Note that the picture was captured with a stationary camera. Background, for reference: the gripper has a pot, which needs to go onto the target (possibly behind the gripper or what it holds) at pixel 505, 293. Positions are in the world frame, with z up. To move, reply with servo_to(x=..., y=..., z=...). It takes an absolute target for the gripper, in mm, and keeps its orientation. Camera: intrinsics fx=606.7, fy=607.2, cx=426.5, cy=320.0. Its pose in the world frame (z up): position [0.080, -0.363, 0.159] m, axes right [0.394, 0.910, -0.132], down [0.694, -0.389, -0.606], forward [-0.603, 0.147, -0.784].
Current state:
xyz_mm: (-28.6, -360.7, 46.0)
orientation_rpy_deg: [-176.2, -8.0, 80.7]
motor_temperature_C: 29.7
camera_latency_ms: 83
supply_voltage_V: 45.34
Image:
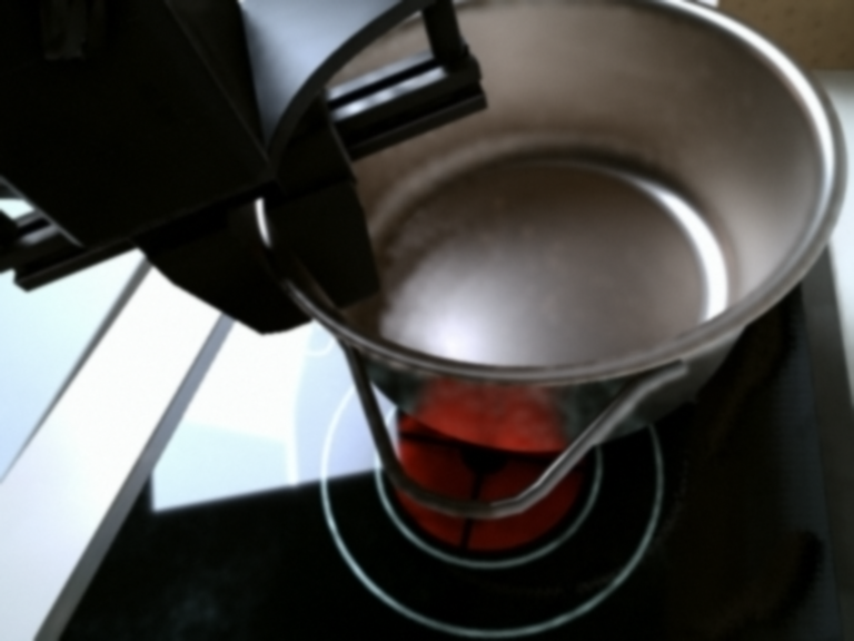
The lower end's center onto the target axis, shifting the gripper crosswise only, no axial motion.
servo_to(x=-43.4, y=-361.6, z=46.0)

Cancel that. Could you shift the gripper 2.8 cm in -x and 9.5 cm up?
servo_to(x=-56.6, y=-360.7, z=141.0)
